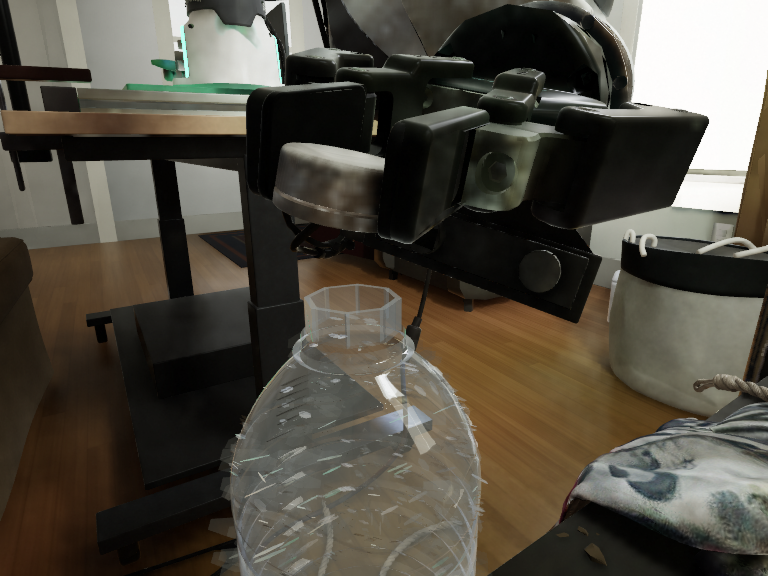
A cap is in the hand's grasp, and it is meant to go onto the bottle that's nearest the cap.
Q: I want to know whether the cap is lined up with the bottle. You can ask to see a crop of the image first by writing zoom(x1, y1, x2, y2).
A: zoom(180, 110, 460, 390)
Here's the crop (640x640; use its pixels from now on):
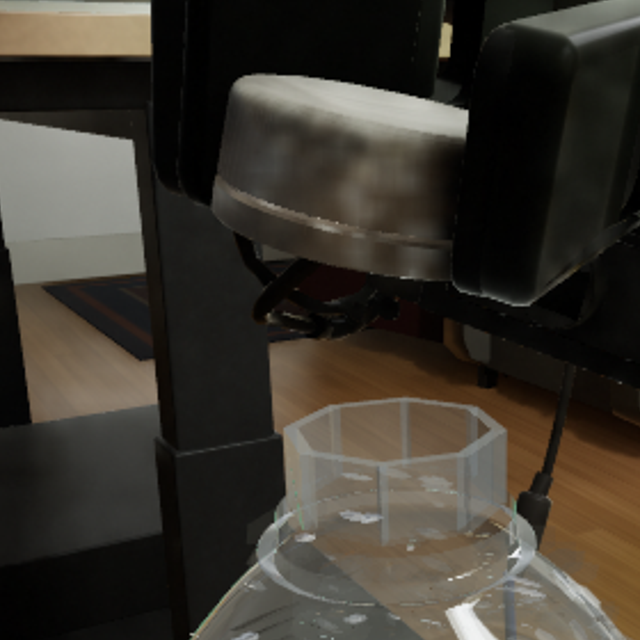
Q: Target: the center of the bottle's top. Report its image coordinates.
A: (394,428)
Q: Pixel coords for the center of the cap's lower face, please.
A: (365,233)
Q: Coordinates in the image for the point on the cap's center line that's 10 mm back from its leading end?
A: (384,126)
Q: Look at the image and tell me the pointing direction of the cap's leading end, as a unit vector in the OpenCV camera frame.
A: [-0.21, 0.91, 0.35]
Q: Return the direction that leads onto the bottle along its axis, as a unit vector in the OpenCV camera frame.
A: [0.01, 0.96, 0.29]
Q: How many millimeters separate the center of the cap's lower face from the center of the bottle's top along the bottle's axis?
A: 21 mm
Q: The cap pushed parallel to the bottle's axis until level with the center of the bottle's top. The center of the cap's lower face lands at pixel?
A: (372,443)
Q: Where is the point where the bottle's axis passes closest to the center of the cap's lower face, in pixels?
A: (388,226)
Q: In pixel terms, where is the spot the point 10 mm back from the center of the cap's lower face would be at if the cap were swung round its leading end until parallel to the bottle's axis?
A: (361,123)
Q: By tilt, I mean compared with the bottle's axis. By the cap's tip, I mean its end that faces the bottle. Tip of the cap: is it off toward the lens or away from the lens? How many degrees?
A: Away from the lens, 5°
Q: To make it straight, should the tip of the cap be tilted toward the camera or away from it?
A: The tip should be tilted 5° toward the camera.
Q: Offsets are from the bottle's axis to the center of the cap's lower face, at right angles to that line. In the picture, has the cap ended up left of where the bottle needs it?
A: Yes
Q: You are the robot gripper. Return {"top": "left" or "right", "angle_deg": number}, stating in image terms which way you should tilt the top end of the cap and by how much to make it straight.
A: {"top": "left", "angle_deg": 12}
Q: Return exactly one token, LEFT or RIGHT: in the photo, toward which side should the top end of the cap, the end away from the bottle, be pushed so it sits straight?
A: LEFT
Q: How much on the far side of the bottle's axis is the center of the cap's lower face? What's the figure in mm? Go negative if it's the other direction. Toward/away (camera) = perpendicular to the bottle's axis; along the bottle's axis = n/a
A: -5
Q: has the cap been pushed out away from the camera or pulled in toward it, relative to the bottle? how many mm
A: pulled in toward the camera, 5 mm
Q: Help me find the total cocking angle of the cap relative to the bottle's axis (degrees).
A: 13°
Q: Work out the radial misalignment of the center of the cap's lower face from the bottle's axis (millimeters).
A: 5 mm
